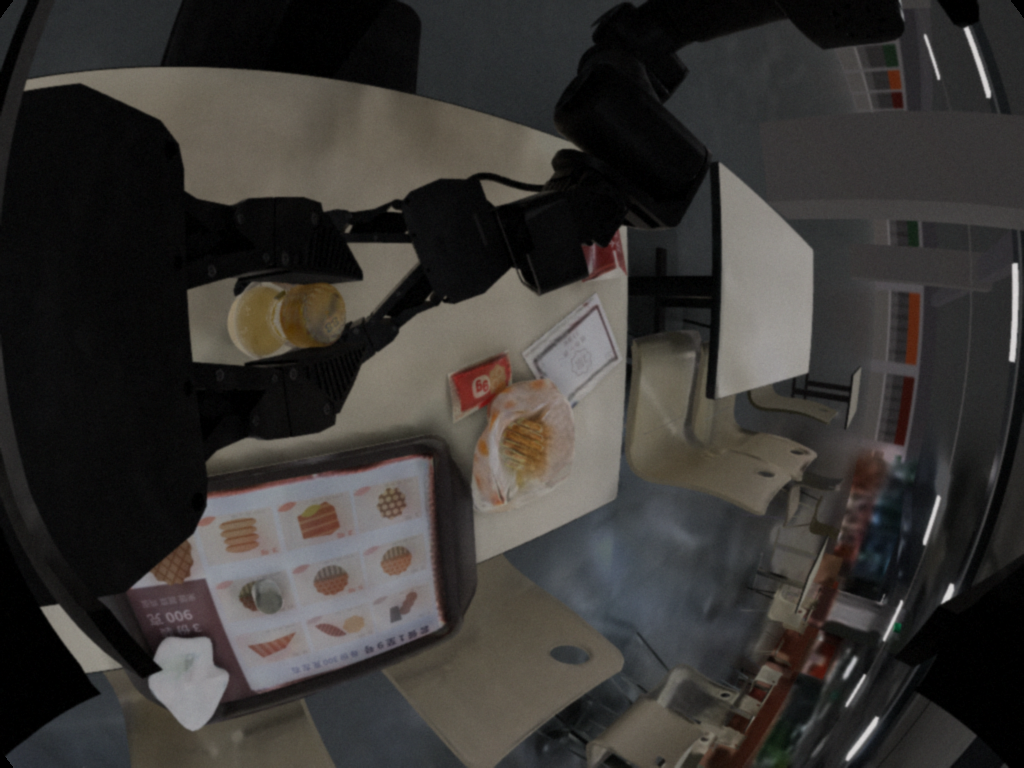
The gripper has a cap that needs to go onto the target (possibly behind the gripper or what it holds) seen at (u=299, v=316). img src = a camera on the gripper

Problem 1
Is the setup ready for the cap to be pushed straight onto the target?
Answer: No. Swing the cap's back end 29 deg left, pivoting on its leading end. Then guide it straight on.
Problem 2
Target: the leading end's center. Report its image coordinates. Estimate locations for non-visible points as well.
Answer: [303, 316]
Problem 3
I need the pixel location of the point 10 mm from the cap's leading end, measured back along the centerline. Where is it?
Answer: [316, 315]
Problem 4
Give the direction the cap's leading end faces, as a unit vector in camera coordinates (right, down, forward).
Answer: [-0.93, -0.04, 0.36]
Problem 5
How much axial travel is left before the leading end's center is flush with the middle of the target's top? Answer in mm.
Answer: Hard to tell when looking along the axis: about 0 to 22 mm. A side view would help.
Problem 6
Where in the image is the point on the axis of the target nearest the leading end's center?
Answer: [303, 316]
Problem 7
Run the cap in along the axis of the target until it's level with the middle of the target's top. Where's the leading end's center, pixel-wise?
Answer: [299, 316]
